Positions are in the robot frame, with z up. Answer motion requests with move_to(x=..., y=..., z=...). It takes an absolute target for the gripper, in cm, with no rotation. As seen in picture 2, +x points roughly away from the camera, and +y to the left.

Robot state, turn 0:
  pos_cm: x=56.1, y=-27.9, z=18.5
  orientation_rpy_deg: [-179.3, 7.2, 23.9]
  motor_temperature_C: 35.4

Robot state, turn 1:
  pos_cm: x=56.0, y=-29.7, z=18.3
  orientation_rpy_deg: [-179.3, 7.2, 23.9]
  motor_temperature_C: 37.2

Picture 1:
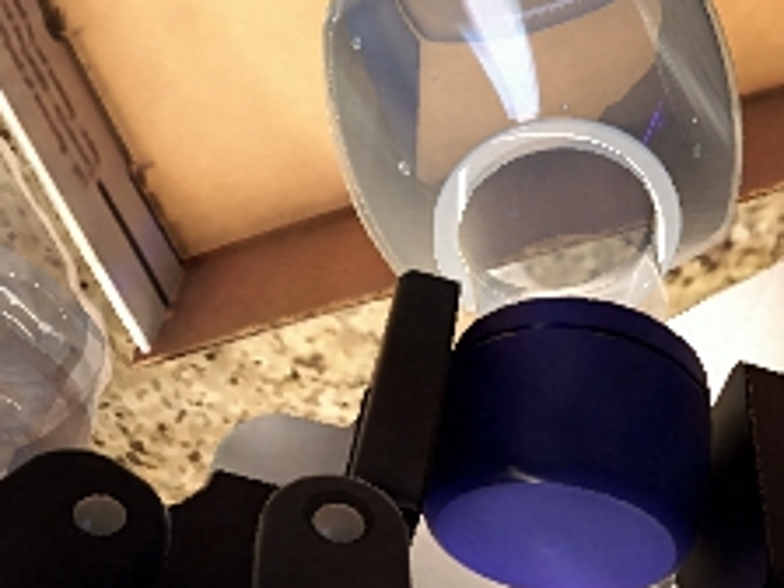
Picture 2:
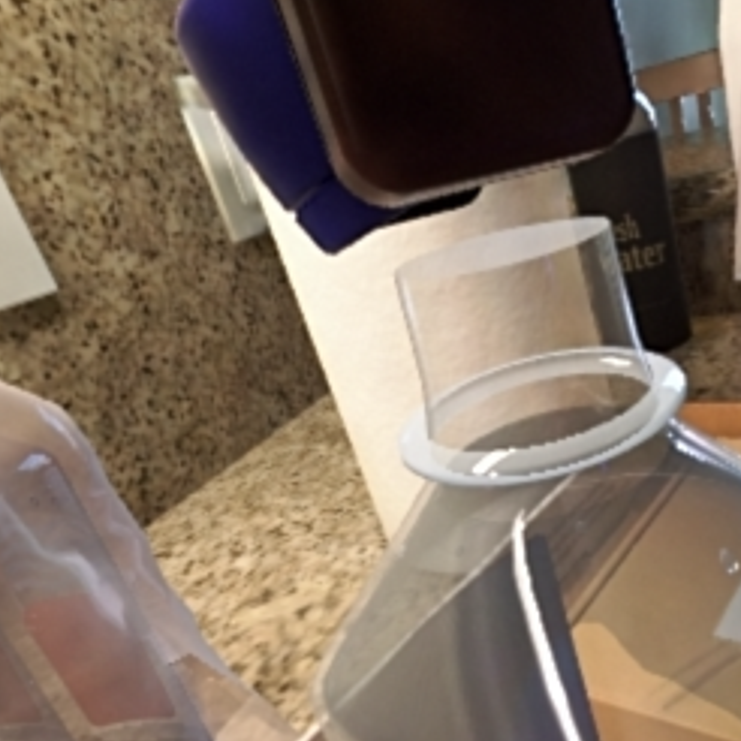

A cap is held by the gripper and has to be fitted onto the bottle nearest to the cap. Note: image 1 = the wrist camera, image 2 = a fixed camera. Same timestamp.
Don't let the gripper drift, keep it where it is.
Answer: move_to(x=56.0, y=-29.7, z=18.3)
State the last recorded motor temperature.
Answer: 37.2 C
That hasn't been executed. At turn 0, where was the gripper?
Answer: x=56.1, y=-27.9, z=18.5
